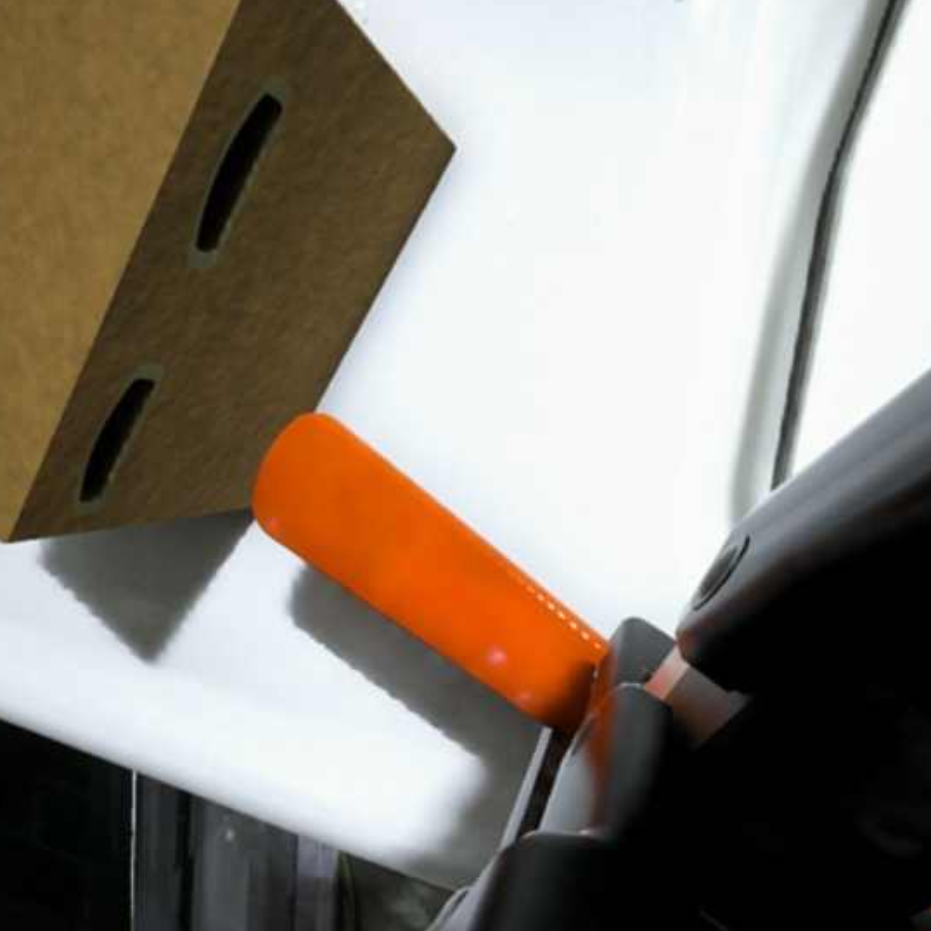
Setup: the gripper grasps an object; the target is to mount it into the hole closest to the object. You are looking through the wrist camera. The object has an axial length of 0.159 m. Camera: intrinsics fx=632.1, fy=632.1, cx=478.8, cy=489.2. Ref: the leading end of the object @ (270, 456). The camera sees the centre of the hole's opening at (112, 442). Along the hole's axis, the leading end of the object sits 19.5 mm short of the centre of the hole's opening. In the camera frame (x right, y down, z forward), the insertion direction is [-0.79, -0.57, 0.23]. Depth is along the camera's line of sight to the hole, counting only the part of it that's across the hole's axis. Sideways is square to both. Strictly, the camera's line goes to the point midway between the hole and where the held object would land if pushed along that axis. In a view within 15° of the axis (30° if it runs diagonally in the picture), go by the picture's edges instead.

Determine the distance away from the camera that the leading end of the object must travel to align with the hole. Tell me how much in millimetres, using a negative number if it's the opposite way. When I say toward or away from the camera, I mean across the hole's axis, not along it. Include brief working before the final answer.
Leading end at (270, 456), hole at (112, 442)
Gap along the axis ≈ 19.5 mm
Pushed straight in, it lands at (188, 392)
Its miss has a component of 18.5 px farther from the camera
Scale that way ≈ 4.12 px/mm
Offset = 18.5 / 4.12 = 4.5 mm
Answer: -4.5

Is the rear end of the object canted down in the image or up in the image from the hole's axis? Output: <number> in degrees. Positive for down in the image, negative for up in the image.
-1

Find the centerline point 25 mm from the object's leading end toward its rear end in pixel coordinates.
(387, 543)

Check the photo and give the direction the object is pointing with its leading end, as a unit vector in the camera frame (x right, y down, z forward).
[-0.80, -0.56, 0.21]

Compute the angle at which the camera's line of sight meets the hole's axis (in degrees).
51

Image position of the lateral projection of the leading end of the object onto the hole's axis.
(197, 513)
